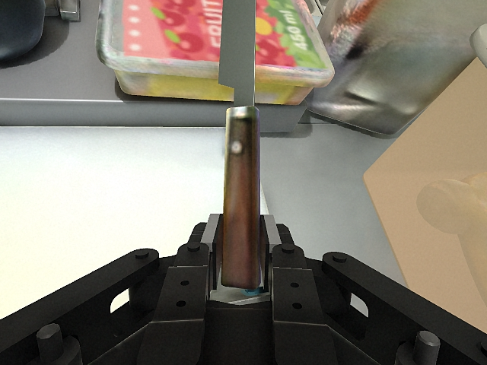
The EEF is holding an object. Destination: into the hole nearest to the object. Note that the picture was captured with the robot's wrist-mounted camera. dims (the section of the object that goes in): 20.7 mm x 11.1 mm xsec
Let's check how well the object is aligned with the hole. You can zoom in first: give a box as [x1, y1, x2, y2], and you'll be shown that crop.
[150, 150, 310, 310]
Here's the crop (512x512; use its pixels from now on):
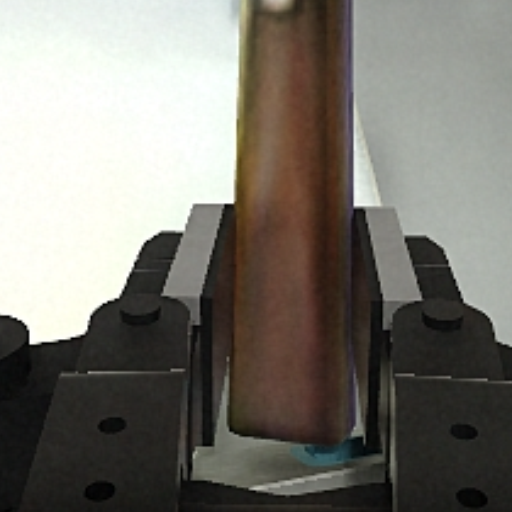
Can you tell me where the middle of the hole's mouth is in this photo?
(371, 444)
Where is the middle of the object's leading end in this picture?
(291, 437)
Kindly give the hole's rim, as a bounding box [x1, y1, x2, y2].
[300, 426, 445, 463]
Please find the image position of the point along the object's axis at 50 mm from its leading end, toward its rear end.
(295, 140)
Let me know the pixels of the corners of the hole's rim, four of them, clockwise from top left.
(300, 447), (415, 426), (445, 440), (322, 463)
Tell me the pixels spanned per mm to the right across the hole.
6.0
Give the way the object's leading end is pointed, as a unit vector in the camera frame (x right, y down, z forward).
[-0.01, 1.00, -0.07]
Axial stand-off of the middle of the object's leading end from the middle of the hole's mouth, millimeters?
2 mm
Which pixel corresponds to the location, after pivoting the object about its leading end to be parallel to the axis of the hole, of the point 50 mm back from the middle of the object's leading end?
(263, 141)
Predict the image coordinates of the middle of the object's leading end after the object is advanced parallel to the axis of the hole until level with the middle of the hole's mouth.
(292, 451)
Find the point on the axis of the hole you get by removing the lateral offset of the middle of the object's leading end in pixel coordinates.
(370, 429)
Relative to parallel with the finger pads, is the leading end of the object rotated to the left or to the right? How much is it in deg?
0°
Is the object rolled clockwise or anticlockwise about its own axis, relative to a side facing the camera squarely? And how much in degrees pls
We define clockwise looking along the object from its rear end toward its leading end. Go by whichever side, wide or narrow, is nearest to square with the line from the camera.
clockwise, 20°
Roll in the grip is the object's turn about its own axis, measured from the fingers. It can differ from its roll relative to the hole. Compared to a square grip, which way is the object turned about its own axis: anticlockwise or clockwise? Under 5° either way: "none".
clockwise
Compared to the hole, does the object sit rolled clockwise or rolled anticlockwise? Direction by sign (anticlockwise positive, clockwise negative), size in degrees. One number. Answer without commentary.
-37
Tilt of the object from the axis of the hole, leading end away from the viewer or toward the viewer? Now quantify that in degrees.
away, 2°
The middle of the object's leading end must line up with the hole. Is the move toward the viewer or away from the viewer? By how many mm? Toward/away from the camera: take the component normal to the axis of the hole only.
0 mm
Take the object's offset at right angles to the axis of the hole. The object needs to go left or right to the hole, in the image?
Right
